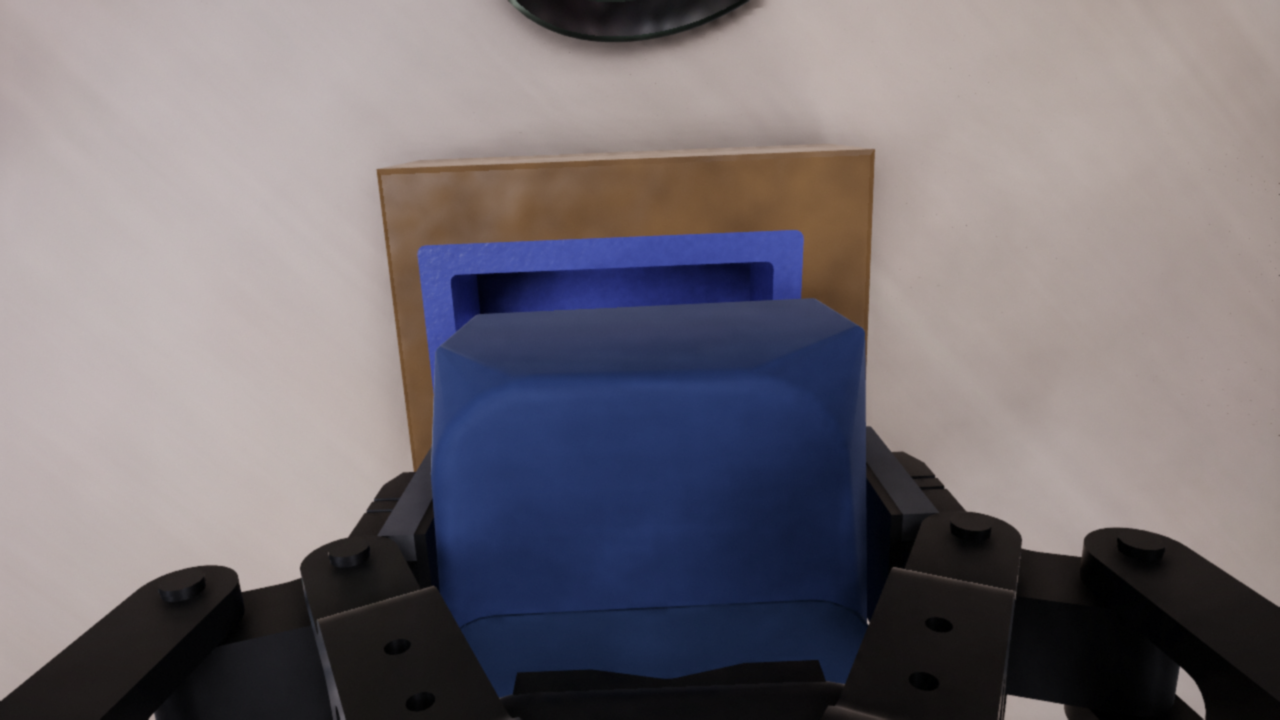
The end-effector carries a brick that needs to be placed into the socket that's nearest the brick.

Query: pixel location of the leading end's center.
(653, 473)

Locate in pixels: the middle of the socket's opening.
(619, 423)

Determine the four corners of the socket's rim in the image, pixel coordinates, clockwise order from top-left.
(449, 275), (772, 261), (770, 555), (480, 569)

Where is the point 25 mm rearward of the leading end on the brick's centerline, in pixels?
(657, 525)

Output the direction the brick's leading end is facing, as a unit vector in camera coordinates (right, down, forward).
[-0.01, -0.21, 0.98]

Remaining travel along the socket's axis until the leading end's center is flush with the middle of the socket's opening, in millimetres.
18.6 mm

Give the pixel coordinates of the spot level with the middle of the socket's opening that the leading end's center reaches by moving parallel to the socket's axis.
(649, 438)

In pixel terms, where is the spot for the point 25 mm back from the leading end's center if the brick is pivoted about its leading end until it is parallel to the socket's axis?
(659, 535)

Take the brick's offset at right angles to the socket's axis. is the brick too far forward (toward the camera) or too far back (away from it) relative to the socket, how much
too far back, 3.9 mm

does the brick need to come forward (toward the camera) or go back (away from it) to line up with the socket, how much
forward, 3.9 mm

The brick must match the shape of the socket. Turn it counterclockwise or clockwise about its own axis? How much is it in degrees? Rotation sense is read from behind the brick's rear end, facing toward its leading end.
0°

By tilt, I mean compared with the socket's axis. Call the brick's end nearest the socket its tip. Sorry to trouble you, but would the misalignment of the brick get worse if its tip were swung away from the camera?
Yes

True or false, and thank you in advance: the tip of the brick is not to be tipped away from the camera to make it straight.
True

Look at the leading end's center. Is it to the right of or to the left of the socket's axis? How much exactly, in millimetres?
6.3 mm right

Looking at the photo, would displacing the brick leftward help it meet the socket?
Yes
